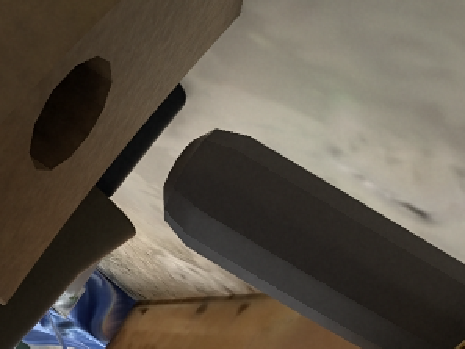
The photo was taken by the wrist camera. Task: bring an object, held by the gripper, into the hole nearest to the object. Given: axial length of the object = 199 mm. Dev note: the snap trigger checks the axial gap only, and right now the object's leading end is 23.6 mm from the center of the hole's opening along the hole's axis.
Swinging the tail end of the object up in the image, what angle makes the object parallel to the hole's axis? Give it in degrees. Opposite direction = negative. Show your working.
Leading end at [179, 166]
50 mm back along its center line: [409, 301]
If it were straight, that would be at [408, 304]
The difference has a component of 3.7 px up in the image
At about 5.33 px/mm, that's 3.7 / 5.33 = 0.7 mm
Its tail end leans asin(0.7 / 50) = 1° that way, so its leading end points down in the image
Answer: -1
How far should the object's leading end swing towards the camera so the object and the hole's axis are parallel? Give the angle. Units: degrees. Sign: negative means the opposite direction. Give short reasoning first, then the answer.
Leading end at [179, 166]
50 mm back along its center line: [409, 301]
If it were straight, that would be at [408, 304]
The difference has a component of 0.2 px farther from the camera
At about 1.1 px/mm, that's 0.2 / 1.1 = 0.2 mm
Its tail end leans asin(0.2 / 50) = 0° that way
Answer: 0
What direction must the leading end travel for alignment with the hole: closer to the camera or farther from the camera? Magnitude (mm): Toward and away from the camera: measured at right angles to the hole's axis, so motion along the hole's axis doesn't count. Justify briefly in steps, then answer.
Leading end at [179, 166], hole at [72, 114]
Gap along the axis ≈ 23.6 mm
Pushed straight in, it lands at [83, 106]
Its miss has a component of 4.5 px farther from the camera
Scale that way ≈ 2.1 px/mm
Offset = 4.5 / 2.1 = 2.1 mm
Answer: 2.1 mm closer
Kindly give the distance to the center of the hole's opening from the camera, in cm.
11.9 cm
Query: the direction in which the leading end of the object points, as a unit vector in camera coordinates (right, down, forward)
[-0.86, -0.50, -0.03]
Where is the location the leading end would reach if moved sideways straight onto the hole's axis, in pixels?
[169, 177]
